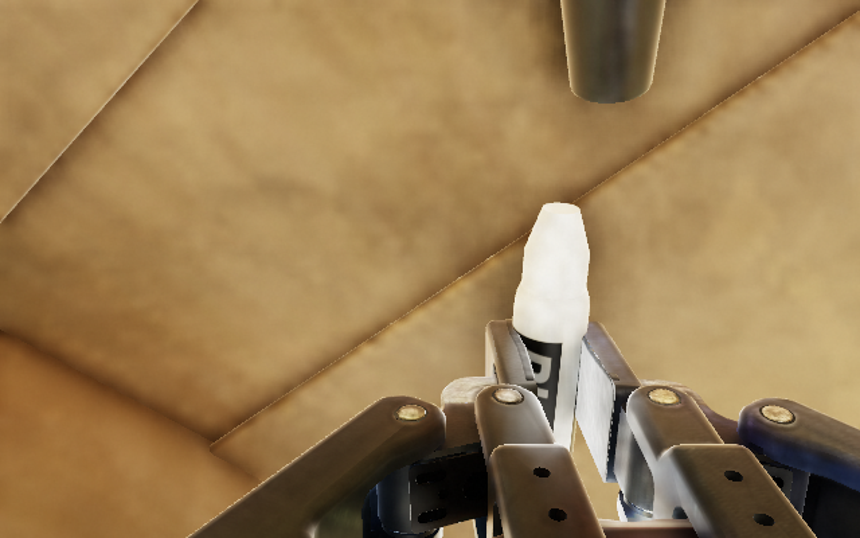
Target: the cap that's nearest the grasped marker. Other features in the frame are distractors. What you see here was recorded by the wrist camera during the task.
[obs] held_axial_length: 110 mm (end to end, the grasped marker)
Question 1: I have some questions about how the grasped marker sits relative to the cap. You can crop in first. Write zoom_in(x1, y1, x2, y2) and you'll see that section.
zoom_in(350, 10, 750, 410)
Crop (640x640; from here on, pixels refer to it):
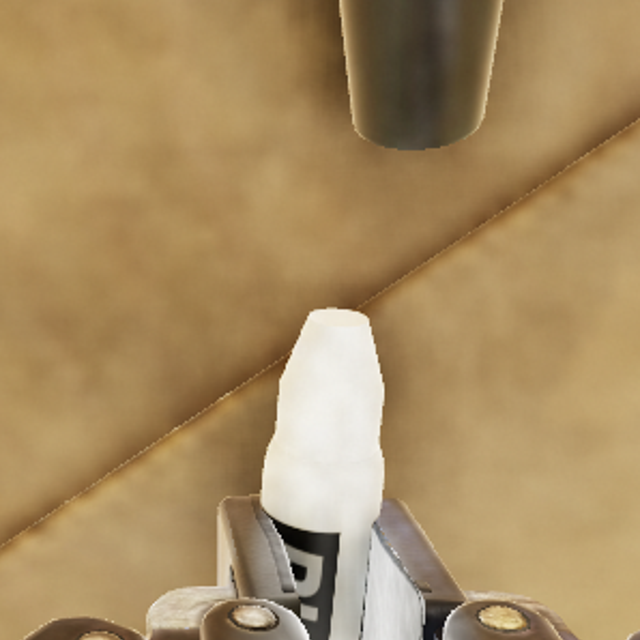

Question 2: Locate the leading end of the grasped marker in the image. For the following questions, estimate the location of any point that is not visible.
[338, 317]

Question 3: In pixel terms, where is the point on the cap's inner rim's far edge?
[415, 93]

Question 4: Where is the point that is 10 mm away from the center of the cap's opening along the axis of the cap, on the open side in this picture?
[415, 192]

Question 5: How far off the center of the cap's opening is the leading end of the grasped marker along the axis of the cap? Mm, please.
26 mm

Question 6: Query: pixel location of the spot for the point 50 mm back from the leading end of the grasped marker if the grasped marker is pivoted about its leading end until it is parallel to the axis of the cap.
[344, 564]

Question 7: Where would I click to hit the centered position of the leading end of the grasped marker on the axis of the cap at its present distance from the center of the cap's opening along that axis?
[412, 297]

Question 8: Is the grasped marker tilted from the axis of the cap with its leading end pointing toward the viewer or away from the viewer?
Away

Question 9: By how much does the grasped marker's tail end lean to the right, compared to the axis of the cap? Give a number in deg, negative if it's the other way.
-6

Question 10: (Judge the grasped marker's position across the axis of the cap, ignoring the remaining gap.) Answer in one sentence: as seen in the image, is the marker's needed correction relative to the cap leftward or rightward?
Its needed correction is rightward.

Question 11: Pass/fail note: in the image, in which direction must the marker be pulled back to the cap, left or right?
Right

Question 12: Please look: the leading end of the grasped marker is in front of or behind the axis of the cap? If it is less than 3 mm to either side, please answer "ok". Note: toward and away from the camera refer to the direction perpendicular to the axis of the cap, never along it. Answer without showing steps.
In front

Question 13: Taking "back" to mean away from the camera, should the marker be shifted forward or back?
back
